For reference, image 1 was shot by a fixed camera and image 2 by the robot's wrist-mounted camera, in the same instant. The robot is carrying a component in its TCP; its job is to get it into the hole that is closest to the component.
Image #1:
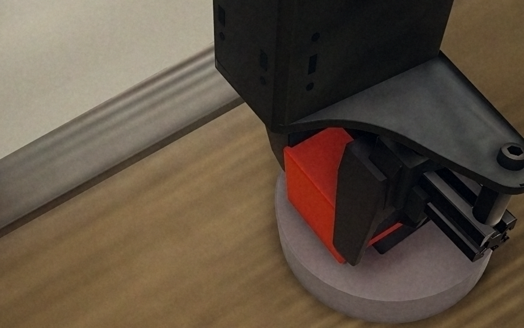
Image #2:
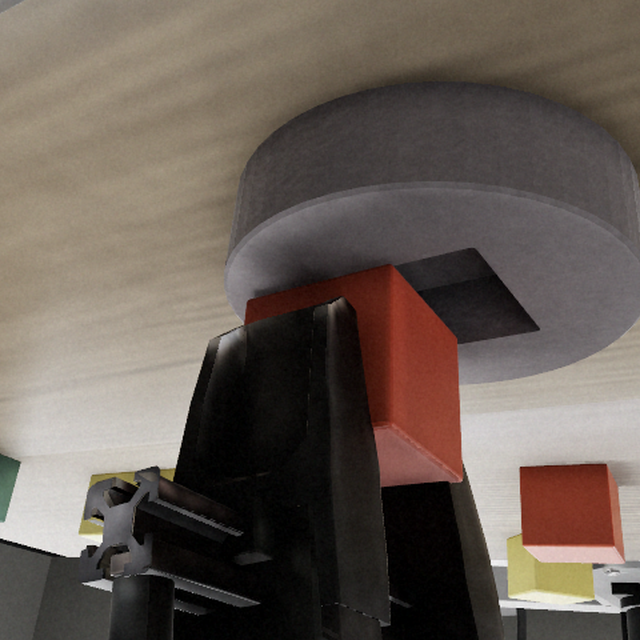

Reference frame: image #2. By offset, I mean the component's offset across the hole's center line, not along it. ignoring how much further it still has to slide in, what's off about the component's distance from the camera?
it's too far
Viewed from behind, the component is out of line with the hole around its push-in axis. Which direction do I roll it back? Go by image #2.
Counterclockwise
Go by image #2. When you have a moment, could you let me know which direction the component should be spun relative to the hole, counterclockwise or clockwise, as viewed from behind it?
Counterclockwise
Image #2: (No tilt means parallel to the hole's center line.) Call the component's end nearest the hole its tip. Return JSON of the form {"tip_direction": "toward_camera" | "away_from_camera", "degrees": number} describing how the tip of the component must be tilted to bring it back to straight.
{"tip_direction": "toward_camera", "degrees": 2}
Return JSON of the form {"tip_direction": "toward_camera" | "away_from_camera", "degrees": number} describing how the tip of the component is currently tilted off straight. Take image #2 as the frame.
{"tip_direction": "away_from_camera", "degrees": 2}
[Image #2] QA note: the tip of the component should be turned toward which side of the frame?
Right
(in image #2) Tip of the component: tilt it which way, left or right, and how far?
2° to the right
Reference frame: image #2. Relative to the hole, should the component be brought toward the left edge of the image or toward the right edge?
It should be brought toward the right edge.
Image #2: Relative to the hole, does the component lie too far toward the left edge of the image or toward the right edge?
It lies too far toward the left edge.
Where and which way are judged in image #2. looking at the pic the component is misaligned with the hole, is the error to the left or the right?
to the left
